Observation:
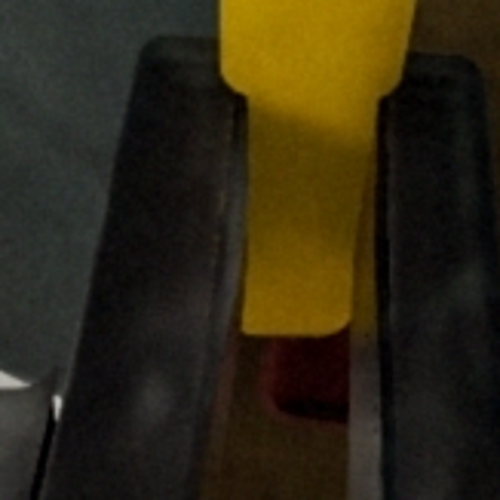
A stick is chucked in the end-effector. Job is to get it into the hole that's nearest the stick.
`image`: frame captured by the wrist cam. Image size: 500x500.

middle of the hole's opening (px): x=336, y=355
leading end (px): x=288, y=282
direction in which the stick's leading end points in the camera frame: [-0.10, 0.56, 0.82]
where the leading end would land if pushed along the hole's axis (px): x=284, y=332
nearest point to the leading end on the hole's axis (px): x=344, y=306
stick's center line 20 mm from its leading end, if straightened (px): x=297, y=165

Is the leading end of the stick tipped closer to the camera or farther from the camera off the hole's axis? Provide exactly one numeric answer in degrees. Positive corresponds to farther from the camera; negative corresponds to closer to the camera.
1

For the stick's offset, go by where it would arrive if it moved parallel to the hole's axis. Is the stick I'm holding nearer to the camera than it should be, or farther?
It's farther than it should be.

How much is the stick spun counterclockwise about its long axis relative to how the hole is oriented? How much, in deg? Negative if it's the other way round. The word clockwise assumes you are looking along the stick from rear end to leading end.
7

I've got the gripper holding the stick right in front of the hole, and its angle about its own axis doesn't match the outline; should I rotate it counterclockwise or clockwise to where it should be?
Rotate it 7° clockwise.

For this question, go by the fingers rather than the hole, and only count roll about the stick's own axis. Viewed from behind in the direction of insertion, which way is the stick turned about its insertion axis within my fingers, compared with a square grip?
Anticlockwise

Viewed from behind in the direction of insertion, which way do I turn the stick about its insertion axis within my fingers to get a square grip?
Clockwise
